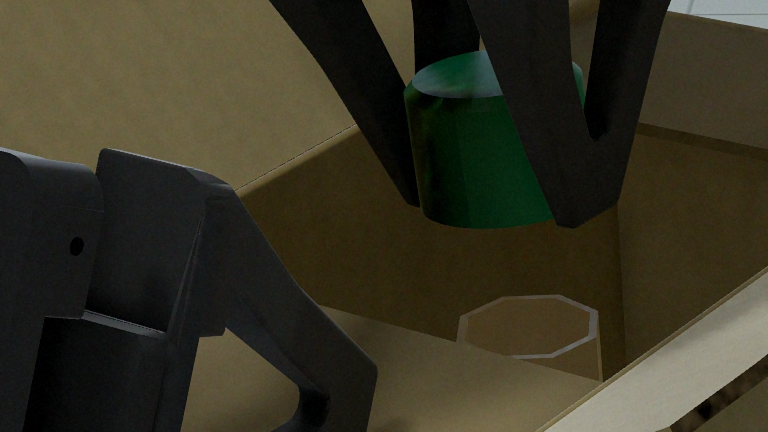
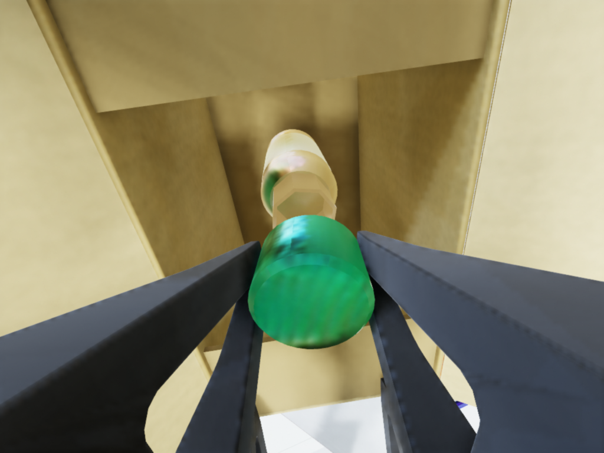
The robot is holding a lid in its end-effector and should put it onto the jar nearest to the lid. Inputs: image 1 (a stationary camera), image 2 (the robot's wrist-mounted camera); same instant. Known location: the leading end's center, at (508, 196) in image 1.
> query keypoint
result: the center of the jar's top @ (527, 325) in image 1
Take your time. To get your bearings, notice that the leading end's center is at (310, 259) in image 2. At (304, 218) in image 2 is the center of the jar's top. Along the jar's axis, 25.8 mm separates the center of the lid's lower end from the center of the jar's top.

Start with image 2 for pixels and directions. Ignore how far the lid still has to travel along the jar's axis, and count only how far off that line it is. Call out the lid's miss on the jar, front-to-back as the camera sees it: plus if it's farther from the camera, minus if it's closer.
+1.7 mm

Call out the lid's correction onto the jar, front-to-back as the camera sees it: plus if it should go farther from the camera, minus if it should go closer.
-1.7 mm

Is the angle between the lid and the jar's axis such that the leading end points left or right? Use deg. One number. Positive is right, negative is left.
5

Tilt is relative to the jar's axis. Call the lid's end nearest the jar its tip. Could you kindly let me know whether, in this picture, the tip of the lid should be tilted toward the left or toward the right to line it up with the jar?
The tip should be tilted toward the left.

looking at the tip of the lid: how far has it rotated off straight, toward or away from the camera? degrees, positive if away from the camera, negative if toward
+2°

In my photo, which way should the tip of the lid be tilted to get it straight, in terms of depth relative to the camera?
Toward the camera

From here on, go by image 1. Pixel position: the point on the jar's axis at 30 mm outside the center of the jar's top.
(516, 171)

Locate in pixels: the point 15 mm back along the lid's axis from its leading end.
(498, 115)

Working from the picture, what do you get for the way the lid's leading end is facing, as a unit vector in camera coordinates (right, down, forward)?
[0.13, 0.94, 0.33]

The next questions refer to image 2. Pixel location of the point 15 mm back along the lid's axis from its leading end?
(312, 289)

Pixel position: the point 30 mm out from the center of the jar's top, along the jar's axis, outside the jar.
(314, 261)

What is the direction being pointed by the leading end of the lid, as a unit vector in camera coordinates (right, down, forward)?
[0.01, -0.45, 0.89]

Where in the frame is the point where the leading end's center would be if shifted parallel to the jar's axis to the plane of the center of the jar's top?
(303, 222)

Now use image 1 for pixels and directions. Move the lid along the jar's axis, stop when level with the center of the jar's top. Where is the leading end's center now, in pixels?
(518, 328)

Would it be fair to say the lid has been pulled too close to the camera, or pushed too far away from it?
pulled

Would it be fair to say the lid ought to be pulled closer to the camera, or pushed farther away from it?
pushed
